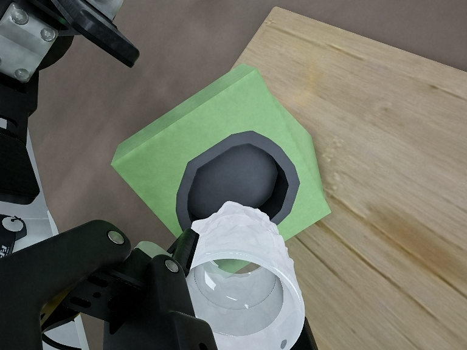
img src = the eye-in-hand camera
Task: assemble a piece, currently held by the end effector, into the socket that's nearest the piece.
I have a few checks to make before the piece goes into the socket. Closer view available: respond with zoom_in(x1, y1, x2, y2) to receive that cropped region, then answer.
zoom_in(100, 60, 390, 350)
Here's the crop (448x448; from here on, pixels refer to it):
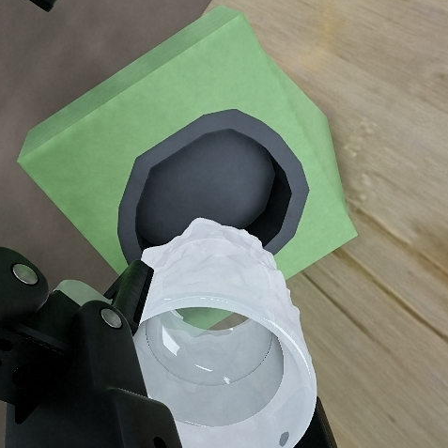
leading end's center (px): x=205, y=284
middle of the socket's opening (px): x=211, y=209
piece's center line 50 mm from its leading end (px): x=194, y=377
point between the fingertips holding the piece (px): x=207, y=343
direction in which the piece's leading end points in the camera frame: [0.06, -0.29, 0.95]
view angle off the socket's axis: 31 degrees
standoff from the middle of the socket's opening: 7.8 mm
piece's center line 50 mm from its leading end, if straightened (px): x=243, y=391
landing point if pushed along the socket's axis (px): x=201, y=272

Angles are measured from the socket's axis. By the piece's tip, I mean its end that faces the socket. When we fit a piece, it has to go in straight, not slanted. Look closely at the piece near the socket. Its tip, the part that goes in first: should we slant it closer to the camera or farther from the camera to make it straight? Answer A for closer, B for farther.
A

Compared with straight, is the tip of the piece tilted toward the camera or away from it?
The tip is tilted 12° away from the camera.

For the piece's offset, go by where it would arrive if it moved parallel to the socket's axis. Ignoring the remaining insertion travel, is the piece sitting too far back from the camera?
Yes.

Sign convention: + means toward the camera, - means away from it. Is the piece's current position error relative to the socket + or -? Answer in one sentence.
The error is -.

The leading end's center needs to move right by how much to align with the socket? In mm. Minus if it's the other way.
12.2

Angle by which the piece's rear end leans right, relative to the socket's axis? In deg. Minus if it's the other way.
-12

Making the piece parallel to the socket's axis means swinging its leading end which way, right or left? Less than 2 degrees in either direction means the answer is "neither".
left
